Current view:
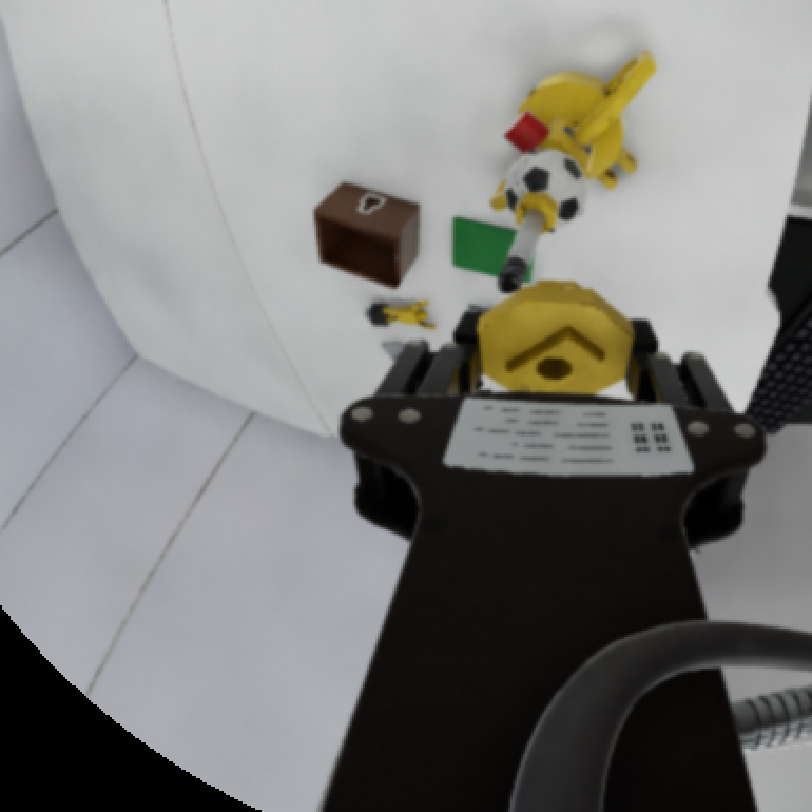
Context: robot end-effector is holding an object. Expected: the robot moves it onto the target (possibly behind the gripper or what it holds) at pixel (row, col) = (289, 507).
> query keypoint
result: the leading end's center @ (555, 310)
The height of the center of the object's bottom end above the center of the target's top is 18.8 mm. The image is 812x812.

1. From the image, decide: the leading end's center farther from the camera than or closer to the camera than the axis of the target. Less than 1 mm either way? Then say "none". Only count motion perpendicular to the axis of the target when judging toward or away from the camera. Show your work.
Leading end at (555, 310), target at (507, 289)
Gap along the axis ≈ 18.8 mm
Pushed straight on, it lands at (564, 276)
Its miss has a component of 29.6 px closer to the camera
Scale that way ≈ 1.88 px/mm
Offset = 29.6 / 1.88 = 15.7 mm
Answer: closer
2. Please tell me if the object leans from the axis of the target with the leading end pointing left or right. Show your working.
Leading end at (555, 310)
20 mm back along its center line: (554, 353)
If it were straight, that would be at (544, 352)
The difference has a component of 9.4 px right
At about 3.15 px/mm, that's 9.4 / 3.15 = 3.0 mm
Its rear end leans asin(3.0 / 20) = 9° that way, so its leading end points left
Answer: left
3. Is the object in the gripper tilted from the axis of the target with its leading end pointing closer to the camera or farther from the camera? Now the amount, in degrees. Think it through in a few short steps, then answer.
Leading end at (555, 310)
20 mm back along its center line: (554, 353)
If it were straight, that would be at (544, 352)
The difference has a component of 1.9 px closer to the camera
At about 2.0 px/mm, that's 1.9 / 2.0 = 1.0 mm
Its rear end leans asin(1.0 / 20) = 3° that way, so its leading end points farther from the camera
Answer: 3° farther
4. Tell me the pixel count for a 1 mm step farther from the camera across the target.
1.8
